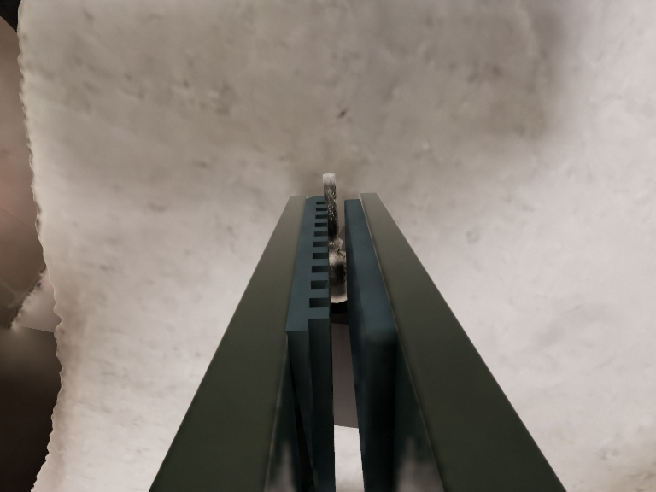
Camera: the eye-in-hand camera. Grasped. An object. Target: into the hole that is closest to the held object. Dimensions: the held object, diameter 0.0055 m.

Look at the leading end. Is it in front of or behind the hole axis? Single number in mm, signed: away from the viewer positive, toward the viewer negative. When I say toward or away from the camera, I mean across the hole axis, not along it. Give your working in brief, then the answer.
Leading end at (336, 298), hole at (336, 306)
Gap along the axis ≈ 3.6 mm
Pushed straight in, it lands at (336, 313)
Its miss has a component of 6.9 px toward the viewer
Scale that way ≈ 2.38 px/mm
Offset = 6.9 / 2.38 = 2.9 mm
Answer: -2.9
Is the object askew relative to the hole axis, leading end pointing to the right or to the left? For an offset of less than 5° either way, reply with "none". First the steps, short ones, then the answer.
Leading end at (336, 298)
20 mm back along its center line: (331, 209)
If it were straight, that would be at (336, 206)
The difference has a component of 5.4 px to the left
At about 5.28 px/mm, that's 5.4 / 5.28 = 1.0 mm
Its tail end leans asin(1.0 / 20) = 3° that way, so its leading end points to the right
Answer: none
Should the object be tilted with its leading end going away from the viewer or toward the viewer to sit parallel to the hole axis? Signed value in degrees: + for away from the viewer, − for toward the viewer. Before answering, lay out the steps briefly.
Leading end at (336, 298)
20 mm back along its center line: (331, 209)
If it were straight, that would be at (336, 206)
The difference has a component of 2.6 px toward the viewer
At about 1.51 px/mm, that's 2.6 / 1.51 = 1.7 mm
Its tail end leans asin(1.7 / 20) = 5° that way, so its leading end points away from the viewer
Answer: -5
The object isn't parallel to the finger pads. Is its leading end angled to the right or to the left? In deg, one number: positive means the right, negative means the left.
+2
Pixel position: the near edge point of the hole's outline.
(336, 314)
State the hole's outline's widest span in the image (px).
30
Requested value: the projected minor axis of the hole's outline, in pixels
15
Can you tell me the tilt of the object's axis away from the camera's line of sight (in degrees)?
56
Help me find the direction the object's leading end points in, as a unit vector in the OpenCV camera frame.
[0.06, 0.89, 0.45]
